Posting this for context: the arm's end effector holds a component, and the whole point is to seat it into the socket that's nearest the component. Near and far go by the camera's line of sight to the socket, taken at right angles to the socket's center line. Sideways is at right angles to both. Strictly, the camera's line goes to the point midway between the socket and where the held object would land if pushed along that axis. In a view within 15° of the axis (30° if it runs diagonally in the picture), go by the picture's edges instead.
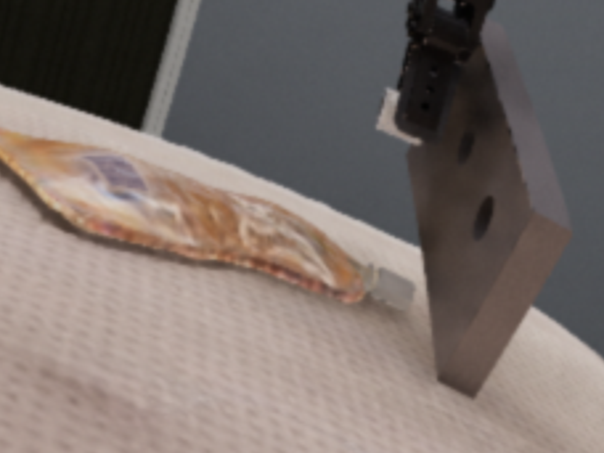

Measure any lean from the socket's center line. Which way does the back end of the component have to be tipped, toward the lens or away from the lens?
Toward the lens

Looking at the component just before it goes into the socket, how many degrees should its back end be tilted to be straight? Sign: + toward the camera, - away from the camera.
+8°

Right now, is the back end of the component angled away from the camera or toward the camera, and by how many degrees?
Away from the camera, 8 degrees
